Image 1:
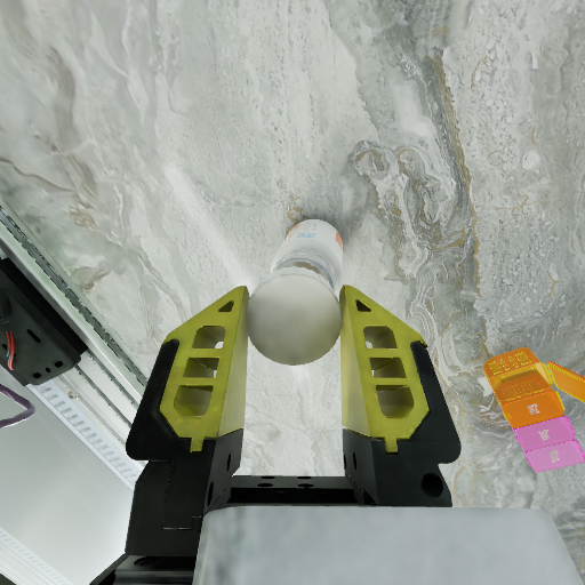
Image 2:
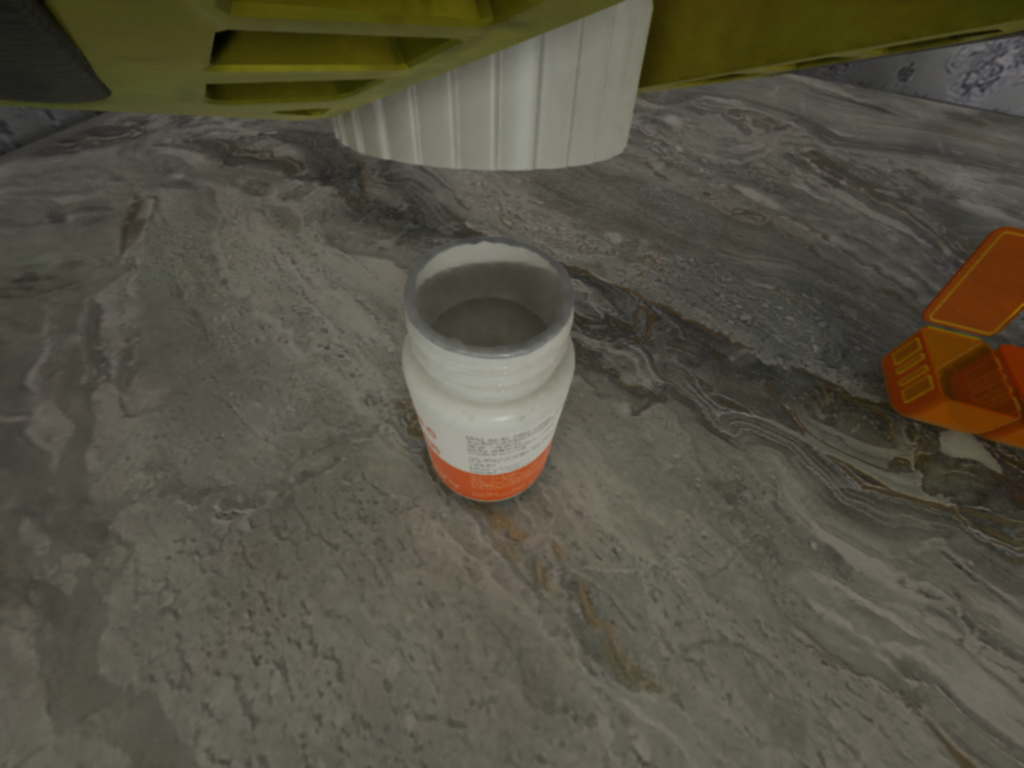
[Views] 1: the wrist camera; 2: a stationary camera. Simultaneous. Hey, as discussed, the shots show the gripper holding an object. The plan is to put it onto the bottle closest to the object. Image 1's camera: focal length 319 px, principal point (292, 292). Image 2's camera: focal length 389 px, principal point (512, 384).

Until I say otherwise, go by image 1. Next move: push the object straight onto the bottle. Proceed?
Not yet. Tilt the object's back end 5 degrees left and 13 degrees away from the camera, pivoting on its leading end. Shift the object 1.9 mm away from the camera. Then push it straight on.
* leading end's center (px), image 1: (293, 310)
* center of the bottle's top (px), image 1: (301, 288)
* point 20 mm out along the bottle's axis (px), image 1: (295, 305)
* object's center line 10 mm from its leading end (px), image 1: (293, 317)
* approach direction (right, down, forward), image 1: [0.15, -0.42, 0.89]
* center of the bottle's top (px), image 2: (490, 288)
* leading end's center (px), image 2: (484, 133)
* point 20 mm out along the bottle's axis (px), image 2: (490, 196)
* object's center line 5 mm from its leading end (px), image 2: (484, 91)
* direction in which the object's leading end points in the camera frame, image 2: [-0.04, 0.74, 0.67]
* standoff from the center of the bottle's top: 28.7 mm
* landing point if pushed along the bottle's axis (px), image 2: (485, 282)
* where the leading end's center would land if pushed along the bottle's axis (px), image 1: (301, 285)
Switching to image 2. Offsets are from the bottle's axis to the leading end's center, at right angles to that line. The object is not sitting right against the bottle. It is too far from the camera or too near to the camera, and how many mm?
Too far from the camera, by 1.7 mm.
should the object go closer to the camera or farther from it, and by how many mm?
closer to the camera, 1.7 mm
